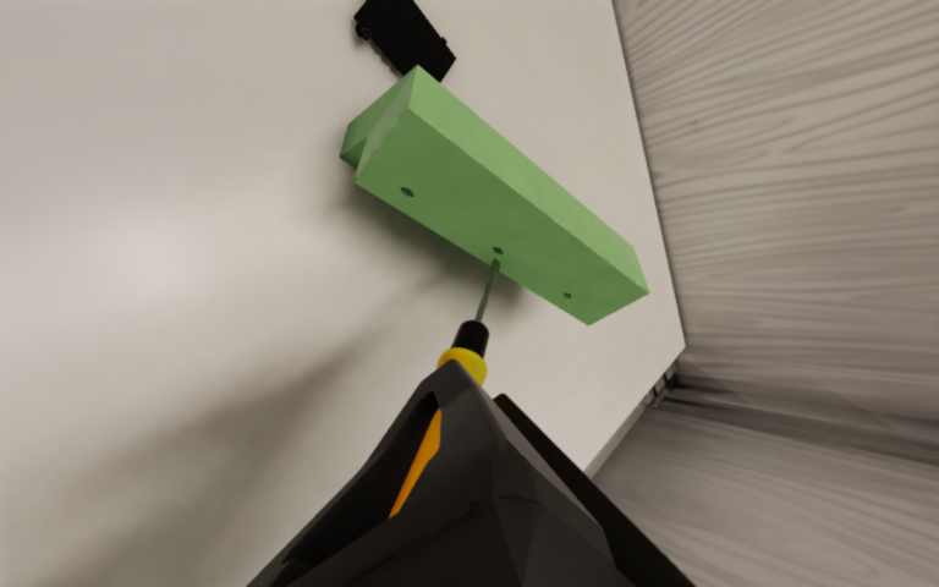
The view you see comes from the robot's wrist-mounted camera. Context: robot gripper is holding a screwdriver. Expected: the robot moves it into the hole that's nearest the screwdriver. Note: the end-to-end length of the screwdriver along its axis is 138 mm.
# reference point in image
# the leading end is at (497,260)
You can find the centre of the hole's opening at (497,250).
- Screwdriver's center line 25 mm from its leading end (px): (486,293)
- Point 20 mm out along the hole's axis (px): (499,281)
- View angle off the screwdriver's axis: 35°
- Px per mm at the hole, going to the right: 2.1
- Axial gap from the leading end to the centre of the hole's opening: 7 mm
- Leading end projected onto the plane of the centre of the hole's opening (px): (497,250)
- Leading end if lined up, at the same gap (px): (498,260)

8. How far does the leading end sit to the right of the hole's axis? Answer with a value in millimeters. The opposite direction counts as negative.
0

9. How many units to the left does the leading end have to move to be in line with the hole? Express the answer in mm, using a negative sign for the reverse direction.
0

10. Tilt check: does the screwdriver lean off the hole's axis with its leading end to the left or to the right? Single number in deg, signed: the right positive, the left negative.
+12

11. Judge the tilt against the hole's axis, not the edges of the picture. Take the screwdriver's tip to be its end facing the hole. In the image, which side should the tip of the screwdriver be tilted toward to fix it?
Left

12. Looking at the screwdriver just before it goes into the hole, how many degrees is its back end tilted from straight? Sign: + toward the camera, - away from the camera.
+13°

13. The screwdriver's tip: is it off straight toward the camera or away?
Away, by 13°.
